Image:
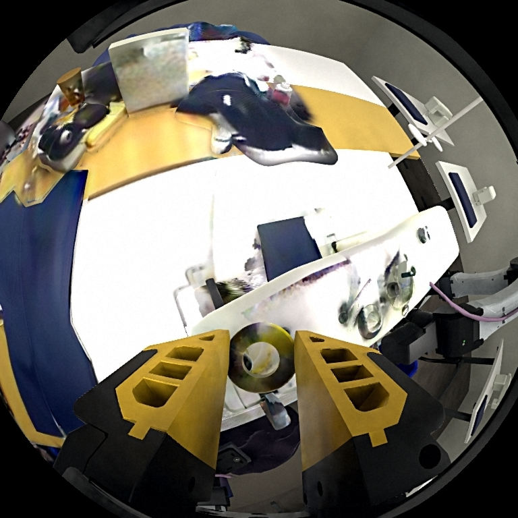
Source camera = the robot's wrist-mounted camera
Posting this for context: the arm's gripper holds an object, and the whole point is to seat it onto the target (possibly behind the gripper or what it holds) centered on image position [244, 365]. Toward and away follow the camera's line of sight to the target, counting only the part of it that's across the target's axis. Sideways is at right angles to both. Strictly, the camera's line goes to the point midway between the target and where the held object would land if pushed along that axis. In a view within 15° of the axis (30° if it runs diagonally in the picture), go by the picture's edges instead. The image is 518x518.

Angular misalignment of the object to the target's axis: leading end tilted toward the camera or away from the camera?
away
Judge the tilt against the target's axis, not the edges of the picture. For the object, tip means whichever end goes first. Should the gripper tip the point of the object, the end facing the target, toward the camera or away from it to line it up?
Toward the camera
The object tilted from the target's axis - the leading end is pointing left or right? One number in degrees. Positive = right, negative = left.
11
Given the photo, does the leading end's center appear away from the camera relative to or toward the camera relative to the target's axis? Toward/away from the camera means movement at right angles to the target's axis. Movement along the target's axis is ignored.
toward
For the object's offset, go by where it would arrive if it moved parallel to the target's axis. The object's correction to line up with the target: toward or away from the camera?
Away
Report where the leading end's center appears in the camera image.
(260,357)
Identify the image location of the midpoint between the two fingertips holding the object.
(262,339)
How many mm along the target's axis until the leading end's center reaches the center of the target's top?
16 mm
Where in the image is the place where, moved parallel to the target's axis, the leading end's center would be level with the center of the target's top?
(253,350)
